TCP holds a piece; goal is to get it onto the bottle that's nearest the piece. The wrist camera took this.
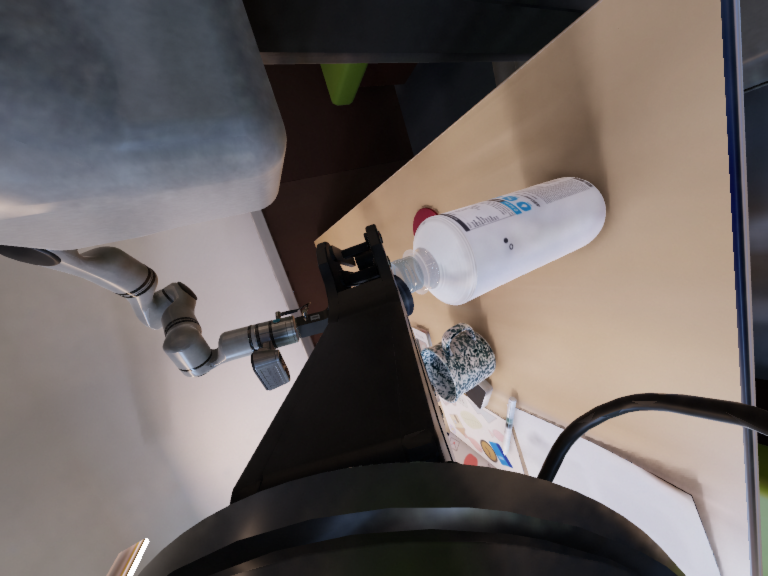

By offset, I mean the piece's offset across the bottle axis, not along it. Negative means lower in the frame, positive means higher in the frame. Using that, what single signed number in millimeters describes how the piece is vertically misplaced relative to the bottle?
-10.1 mm
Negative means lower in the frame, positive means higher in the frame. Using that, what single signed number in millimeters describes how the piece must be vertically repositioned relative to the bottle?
+10.1 mm
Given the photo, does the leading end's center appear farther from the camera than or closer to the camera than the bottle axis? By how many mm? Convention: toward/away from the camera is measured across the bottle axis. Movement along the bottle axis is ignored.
Closer, 4.0 mm
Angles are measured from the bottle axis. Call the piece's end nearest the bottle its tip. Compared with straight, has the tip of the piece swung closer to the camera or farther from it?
farther
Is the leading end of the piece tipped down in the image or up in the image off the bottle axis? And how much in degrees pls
Up, 5 degrees
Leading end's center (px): (397, 295)
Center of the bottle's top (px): (395, 279)
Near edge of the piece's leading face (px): (410, 290)
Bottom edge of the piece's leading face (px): (408, 316)
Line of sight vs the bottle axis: 65 degrees
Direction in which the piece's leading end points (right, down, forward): [0.77, -0.40, 0.49]
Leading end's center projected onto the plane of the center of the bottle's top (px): (403, 292)
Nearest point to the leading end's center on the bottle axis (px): (390, 281)
